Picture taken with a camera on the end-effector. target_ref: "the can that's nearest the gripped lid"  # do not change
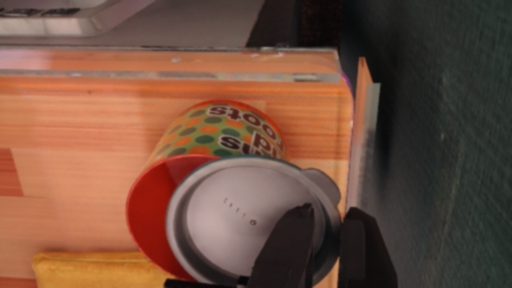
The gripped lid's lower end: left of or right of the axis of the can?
Right

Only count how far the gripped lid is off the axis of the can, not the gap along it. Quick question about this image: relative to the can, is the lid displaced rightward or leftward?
It's displaced rightward.

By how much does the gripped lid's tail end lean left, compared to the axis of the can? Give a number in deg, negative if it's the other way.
0

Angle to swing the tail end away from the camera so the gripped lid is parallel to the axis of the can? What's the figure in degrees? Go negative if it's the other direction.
1

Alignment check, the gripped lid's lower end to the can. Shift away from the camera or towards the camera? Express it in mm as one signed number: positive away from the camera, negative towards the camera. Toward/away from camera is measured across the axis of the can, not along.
7

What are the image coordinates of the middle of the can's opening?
x=204, y=225

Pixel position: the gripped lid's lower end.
x=254, y=224

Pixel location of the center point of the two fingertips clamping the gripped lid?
x=328, y=232

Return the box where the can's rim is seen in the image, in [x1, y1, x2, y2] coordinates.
[128, 156, 283, 284]

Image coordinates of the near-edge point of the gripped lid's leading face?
x=272, y=163

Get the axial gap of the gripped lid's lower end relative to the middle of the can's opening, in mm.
1

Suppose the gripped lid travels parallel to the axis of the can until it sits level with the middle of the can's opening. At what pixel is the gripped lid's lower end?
x=254, y=222
